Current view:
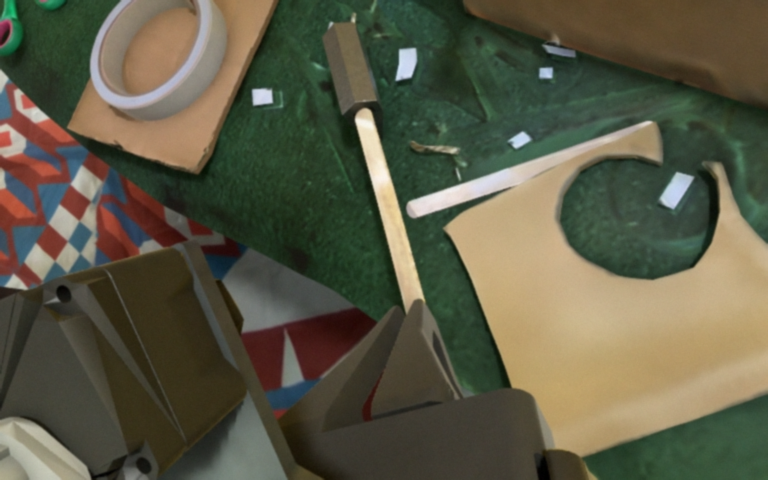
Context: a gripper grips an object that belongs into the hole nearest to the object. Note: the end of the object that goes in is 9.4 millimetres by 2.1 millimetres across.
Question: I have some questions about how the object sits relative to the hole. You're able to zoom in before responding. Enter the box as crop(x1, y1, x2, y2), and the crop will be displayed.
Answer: crop(300, 80, 400, 180)
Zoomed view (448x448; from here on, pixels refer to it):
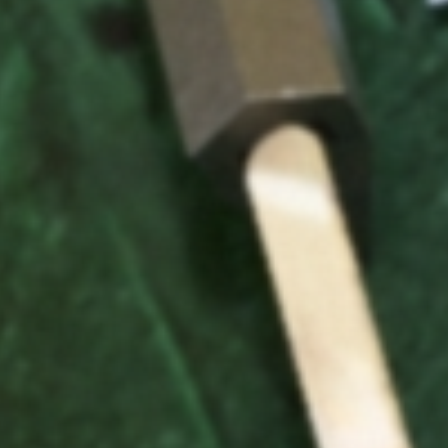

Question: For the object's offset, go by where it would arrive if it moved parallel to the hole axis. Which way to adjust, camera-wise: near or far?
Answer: Far.

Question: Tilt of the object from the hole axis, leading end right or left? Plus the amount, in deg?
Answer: 0 degrees

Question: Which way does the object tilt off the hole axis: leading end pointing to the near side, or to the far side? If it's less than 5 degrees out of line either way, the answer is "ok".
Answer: ok

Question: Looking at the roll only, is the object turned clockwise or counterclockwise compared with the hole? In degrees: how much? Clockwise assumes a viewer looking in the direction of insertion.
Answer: Counterclockwise, 19 degrees

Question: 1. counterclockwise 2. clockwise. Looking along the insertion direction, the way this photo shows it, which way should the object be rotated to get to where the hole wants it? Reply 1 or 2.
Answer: 2

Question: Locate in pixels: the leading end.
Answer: (276, 137)

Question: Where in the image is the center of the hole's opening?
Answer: (282, 149)

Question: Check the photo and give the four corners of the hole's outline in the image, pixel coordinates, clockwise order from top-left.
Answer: (228, 159), (323, 118), (337, 138), (242, 178)

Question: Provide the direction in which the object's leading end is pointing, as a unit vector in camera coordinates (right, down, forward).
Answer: [-0.24, -0.91, 0.33]

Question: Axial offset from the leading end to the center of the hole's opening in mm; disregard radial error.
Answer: 2.2 mm

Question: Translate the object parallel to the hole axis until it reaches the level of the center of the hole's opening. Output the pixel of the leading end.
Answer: (271, 120)

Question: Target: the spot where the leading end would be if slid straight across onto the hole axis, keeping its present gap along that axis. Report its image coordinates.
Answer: (287, 165)
